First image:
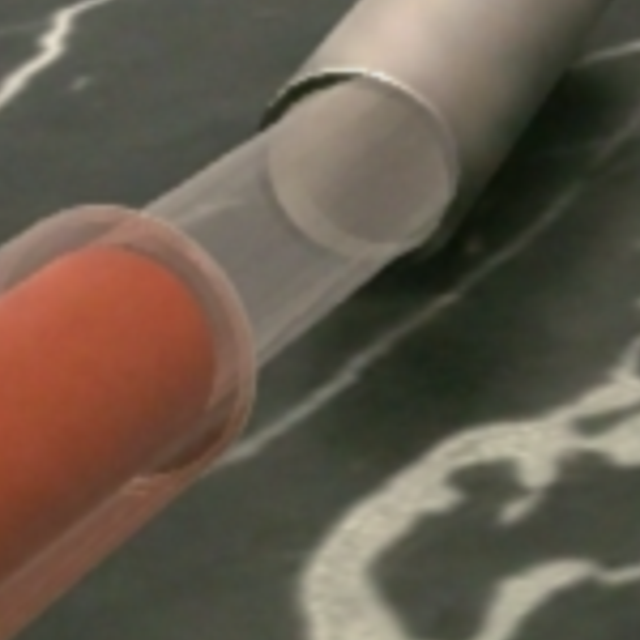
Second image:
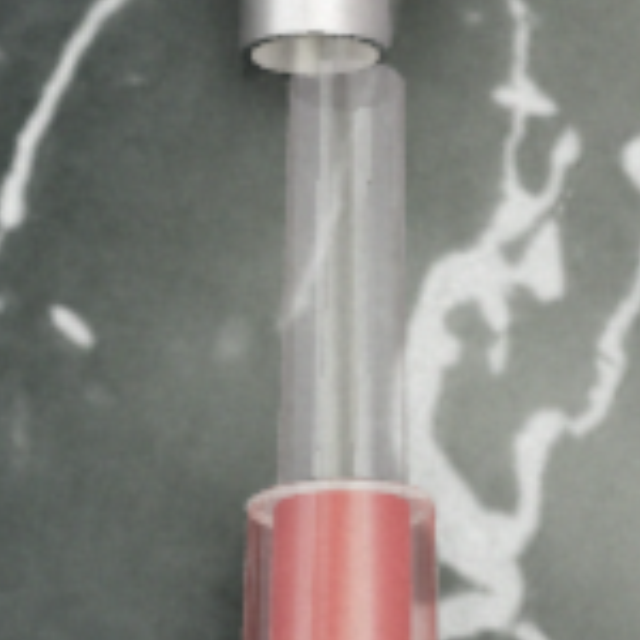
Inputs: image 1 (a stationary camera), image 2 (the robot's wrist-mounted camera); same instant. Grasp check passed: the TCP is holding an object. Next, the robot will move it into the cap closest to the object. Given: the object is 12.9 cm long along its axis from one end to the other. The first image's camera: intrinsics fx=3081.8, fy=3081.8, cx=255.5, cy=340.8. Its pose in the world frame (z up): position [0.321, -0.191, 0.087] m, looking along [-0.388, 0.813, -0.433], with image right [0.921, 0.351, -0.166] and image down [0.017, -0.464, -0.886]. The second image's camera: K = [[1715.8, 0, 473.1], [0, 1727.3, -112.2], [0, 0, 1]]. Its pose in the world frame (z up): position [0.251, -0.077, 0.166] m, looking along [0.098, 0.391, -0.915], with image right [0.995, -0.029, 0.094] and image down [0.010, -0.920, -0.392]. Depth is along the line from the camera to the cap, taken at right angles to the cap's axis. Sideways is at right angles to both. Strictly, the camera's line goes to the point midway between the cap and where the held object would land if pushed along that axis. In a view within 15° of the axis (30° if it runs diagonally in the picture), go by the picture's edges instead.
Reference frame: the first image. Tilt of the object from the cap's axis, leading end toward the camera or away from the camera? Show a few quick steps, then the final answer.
Leading end at [377, 160]
30 mm back along its center line: [174, 309]
If it were straight, that would be at [195, 398]
The difference has a component of 51.9 px toward the camera
At about 15.28 px/mm, that's 51.9 / 15.28 = 3.4 mm
Its tail end leans asin(3.4 / 30) = 7° that way, so its leading end points away from the camera
So: Away

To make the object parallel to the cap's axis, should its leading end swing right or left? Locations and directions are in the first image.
Left

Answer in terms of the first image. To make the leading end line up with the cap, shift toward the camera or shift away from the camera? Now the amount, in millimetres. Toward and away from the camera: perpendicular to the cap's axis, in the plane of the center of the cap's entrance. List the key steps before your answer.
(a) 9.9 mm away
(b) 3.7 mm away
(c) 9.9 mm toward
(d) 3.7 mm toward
The first image: leading end at [377, 160], cap at [358, 173]
The second image: leading end at [346, 85], cap at [315, 56]
Let g be the gap along the axis, d the offset away from the first image's camera, and s the offset to the right in the first image
s ≈ 0.5 mm
In the first image it looks -1.3 mm out along the axis: 0.53 g + 0.85 d = -1.3
In the second image it looks 2.6 mm out along the axis: 0.95 g + 0.22 d + 0.2 s = 2.6
Solving: g = 3.5 mm, d = -3.7 mm
So: b
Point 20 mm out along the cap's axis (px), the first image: [244, 321]
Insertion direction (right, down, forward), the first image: [0.35, -0.47, 0.81]
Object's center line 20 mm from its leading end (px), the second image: [344, 298]
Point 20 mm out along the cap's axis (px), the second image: [313, 273]
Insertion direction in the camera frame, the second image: [-0.03, -0.92, 0.39]
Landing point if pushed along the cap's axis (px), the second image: [346, 47]
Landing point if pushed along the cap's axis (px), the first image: [395, 136]
